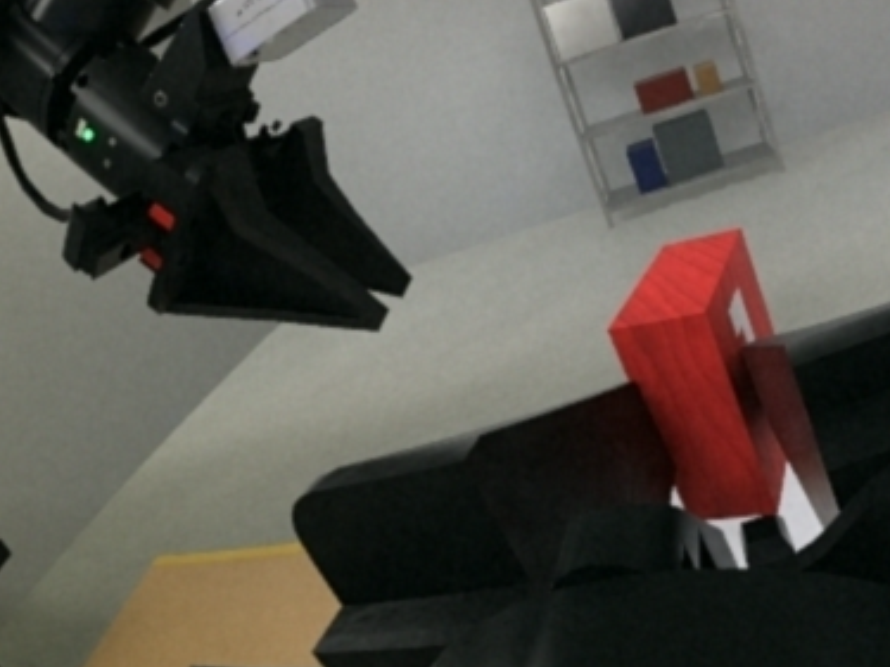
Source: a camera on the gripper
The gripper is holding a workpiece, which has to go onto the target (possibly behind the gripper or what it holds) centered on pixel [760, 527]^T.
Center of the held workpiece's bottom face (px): (748, 459)
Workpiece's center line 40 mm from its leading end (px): (693, 308)
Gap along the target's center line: 22 mm
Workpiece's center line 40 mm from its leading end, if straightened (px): (694, 310)
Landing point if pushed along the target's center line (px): (772, 523)

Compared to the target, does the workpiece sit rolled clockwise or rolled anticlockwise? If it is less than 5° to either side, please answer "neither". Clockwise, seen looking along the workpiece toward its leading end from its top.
Clockwise

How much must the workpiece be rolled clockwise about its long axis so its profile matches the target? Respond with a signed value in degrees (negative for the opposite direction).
-13.4

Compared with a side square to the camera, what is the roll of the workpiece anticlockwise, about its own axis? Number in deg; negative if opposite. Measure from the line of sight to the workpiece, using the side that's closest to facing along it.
-20.8

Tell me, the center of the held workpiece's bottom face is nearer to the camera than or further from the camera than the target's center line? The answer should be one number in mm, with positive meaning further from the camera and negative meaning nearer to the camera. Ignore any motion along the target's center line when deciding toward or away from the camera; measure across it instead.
0

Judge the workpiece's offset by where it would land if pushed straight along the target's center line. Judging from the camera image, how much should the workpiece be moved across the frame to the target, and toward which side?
3 mm toward the left

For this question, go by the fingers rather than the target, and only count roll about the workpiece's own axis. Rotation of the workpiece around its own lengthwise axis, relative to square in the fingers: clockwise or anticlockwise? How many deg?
Clockwise, 14.2°

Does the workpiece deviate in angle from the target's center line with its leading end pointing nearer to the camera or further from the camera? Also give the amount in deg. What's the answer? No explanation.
Nearer, 1.6°
